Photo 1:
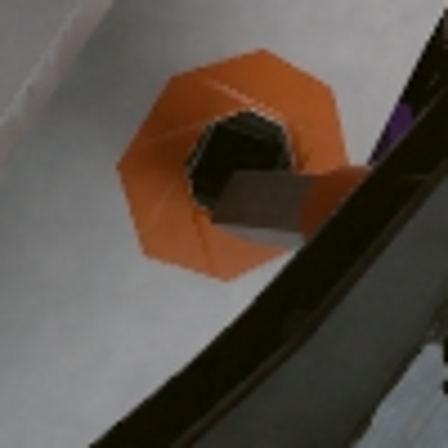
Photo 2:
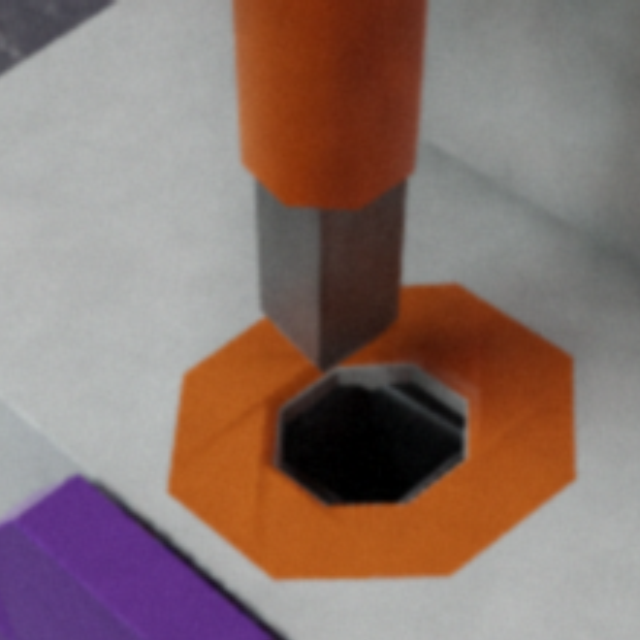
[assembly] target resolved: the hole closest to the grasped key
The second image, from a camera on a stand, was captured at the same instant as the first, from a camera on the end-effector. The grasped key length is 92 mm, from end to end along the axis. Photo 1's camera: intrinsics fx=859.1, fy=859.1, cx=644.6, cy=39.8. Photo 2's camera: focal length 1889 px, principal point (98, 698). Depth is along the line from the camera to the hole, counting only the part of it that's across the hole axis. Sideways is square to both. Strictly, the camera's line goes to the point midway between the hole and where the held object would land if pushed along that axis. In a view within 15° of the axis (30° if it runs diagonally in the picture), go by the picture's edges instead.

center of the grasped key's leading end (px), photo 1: (234, 206)
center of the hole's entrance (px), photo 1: (245, 165)
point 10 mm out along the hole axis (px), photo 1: (280, 178)
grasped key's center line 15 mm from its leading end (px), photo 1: (303, 212)
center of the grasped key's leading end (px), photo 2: (329, 335)
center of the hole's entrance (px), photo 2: (370, 424)
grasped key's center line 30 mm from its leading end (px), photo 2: (331, 59)
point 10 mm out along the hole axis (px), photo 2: (360, 333)
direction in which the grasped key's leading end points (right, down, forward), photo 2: [0.10, 0.44, 0.89]
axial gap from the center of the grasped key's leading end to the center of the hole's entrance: 5.2 mm
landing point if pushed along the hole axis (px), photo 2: (334, 381)
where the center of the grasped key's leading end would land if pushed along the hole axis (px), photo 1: (216, 198)
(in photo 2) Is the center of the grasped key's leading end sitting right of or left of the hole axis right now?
left
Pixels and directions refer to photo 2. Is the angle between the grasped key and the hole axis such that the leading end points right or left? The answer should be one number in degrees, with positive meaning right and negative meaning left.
-5
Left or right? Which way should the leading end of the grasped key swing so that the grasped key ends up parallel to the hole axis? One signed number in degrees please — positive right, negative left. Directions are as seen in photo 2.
5
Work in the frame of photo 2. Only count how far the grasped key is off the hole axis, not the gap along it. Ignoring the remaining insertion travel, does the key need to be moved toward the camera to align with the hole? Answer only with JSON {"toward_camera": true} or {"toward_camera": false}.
{"toward_camera": true}
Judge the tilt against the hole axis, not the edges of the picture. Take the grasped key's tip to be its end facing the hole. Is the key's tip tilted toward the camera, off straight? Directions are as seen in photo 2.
No.
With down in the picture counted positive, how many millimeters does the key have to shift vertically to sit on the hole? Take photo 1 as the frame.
-5.8 mm
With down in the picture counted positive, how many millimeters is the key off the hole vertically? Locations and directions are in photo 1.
5.8 mm
